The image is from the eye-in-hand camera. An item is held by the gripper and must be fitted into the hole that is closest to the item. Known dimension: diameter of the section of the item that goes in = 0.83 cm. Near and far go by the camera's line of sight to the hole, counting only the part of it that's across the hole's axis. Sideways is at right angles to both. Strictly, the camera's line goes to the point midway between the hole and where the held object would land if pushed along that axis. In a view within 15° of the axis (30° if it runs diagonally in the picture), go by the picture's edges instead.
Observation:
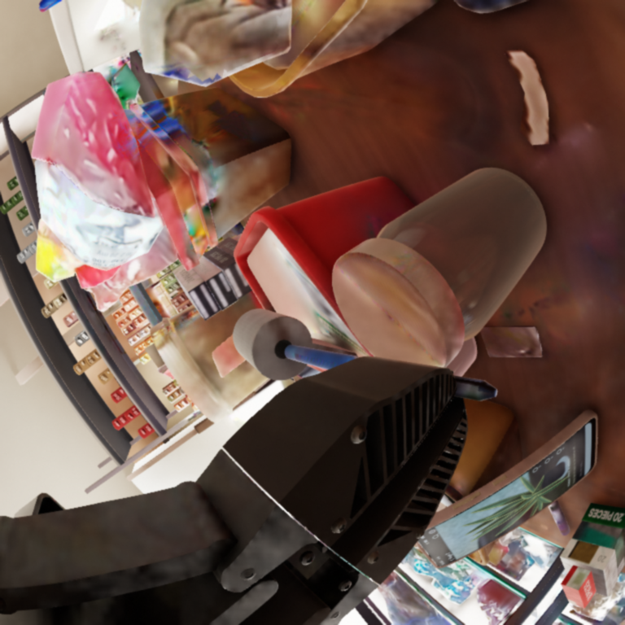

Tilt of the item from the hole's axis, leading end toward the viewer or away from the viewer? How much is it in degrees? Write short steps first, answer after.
If it were straight, the item would be seen about 26° from end-on
It's seen about 31° from end-on
Its back end leans 31 - 26 = 5° away from the viewer, so its leading end points toward the viewer
=> 5° toward
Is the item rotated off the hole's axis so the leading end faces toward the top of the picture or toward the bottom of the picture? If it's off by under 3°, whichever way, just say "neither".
Down
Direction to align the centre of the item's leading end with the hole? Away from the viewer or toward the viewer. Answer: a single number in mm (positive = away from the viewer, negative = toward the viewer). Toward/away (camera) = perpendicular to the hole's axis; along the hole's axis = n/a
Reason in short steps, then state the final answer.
Leading end at (288, 351), hole at (283, 349)
Gap along the axis ≈ 0.9 mm
Pushed straight in, it lands at (288, 350)
Its miss has a component of 4.6 px away from the viewer
Scale that way ≈ 1.62 px/mm
Offset = 4.6 / 1.62 = 2.8 mm
=> -2.8
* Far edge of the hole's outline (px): (291, 353)
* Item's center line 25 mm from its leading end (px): (314, 357)
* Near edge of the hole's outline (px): (275, 344)
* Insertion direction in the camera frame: [-0.46, -0.10, 0.88]
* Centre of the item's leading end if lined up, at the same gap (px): (284, 349)
